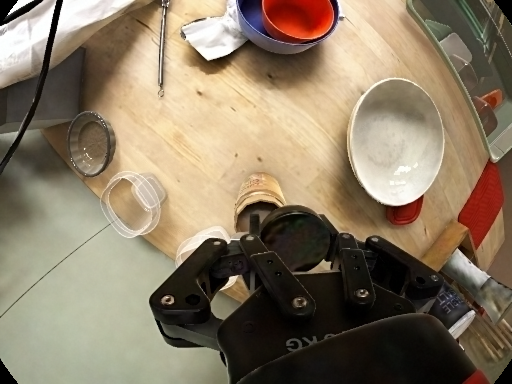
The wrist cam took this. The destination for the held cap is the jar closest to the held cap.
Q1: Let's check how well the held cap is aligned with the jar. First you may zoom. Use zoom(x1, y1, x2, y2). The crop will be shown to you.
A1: zoom(230, 140, 420, 330)
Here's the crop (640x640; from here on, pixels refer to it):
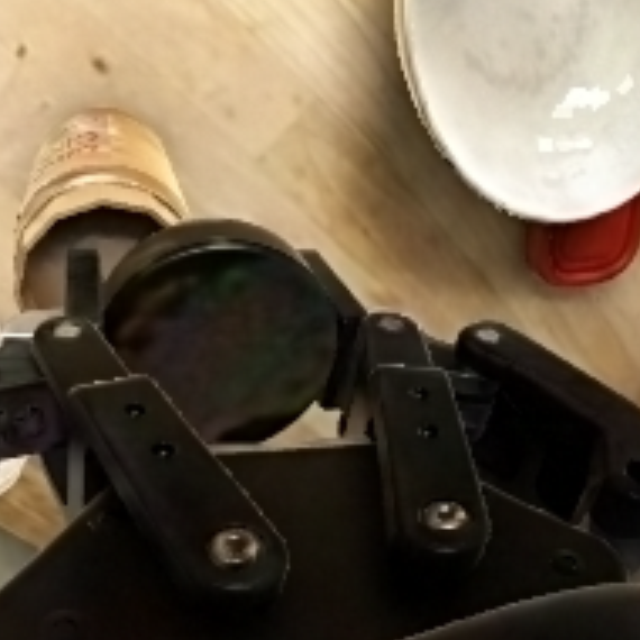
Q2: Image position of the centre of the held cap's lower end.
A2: (209, 323)
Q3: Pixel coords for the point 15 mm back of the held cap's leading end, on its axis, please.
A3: (220, 361)
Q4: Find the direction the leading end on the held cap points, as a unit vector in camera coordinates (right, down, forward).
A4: [0.00, -0.29, 0.96]
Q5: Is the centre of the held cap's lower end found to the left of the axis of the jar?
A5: No
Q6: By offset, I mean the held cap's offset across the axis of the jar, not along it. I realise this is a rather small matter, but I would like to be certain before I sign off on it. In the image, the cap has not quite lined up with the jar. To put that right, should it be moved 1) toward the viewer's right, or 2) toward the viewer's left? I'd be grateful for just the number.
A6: 2
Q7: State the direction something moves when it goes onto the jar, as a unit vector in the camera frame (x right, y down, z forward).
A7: [-0.01, -0.29, 0.96]
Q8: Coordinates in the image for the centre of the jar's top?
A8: (108, 287)
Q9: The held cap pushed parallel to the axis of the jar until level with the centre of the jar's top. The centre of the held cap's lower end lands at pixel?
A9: (198, 292)
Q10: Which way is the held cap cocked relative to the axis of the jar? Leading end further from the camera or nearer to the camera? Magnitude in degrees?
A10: 0 degrees
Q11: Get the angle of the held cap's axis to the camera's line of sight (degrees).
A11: 31 degrees
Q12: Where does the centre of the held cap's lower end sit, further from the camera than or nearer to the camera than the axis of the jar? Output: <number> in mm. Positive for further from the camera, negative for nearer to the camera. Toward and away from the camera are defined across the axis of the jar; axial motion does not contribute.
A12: 6.2
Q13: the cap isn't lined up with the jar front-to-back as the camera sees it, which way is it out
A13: back, away from the camera
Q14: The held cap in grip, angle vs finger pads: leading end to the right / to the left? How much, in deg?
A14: Right, 2 degrees
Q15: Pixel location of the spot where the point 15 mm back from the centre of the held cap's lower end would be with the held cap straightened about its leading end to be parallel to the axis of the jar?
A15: (221, 361)
